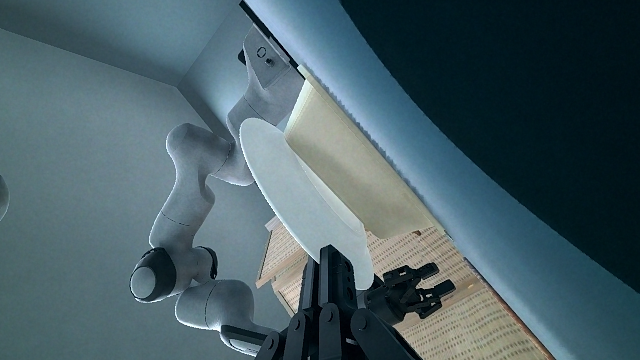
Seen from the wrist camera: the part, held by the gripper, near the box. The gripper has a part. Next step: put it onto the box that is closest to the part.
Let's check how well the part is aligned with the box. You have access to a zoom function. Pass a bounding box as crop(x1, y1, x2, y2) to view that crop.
crop(240, 70, 450, 280)
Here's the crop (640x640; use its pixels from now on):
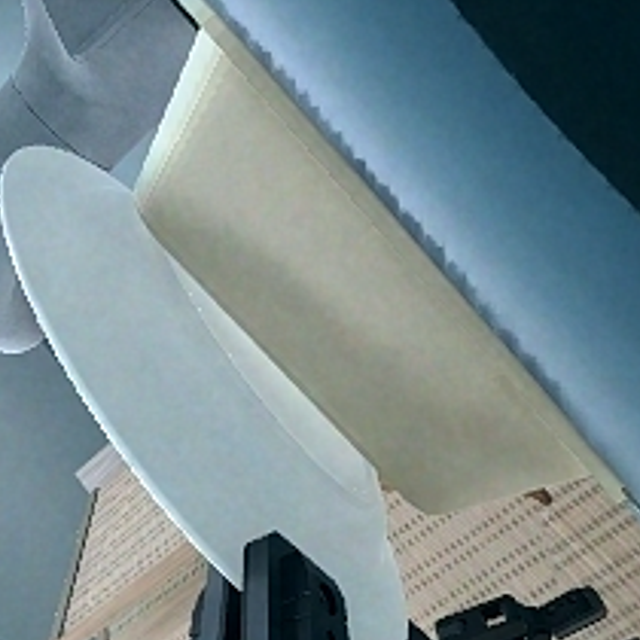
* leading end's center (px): [273, 346]
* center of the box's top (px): [287, 338]
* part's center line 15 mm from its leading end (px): [241, 371]
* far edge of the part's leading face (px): [293, 330]
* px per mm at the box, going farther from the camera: 0.6
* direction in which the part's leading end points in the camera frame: [0.78, -0.59, -0.21]
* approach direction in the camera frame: [0.73, -0.63, -0.27]
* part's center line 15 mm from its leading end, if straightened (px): [243, 372]
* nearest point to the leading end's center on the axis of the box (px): [275, 349]
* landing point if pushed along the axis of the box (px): [286, 336]

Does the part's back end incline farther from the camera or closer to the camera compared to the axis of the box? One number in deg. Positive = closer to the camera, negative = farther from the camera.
4

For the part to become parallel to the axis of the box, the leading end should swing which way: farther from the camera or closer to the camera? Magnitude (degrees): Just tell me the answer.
4 degrees closer

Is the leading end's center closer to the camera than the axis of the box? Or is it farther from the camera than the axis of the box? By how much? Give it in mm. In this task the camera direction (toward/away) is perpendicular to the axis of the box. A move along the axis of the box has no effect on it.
Hard to tell from this view: probably between 8.0 mm closer and 12.0 mm farther. I'd look again from closer, or from another side.
